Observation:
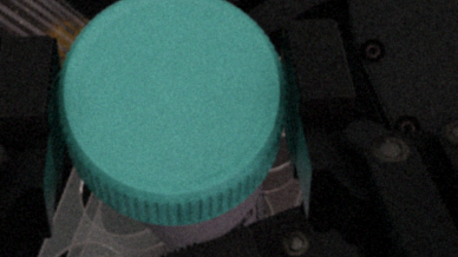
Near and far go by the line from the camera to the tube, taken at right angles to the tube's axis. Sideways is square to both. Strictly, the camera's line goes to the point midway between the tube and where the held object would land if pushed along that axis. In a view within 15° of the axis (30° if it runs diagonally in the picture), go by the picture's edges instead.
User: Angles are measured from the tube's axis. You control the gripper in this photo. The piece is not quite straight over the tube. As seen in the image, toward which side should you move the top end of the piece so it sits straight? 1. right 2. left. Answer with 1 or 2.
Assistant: 2

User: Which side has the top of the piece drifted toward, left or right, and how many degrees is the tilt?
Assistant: Right, 5°
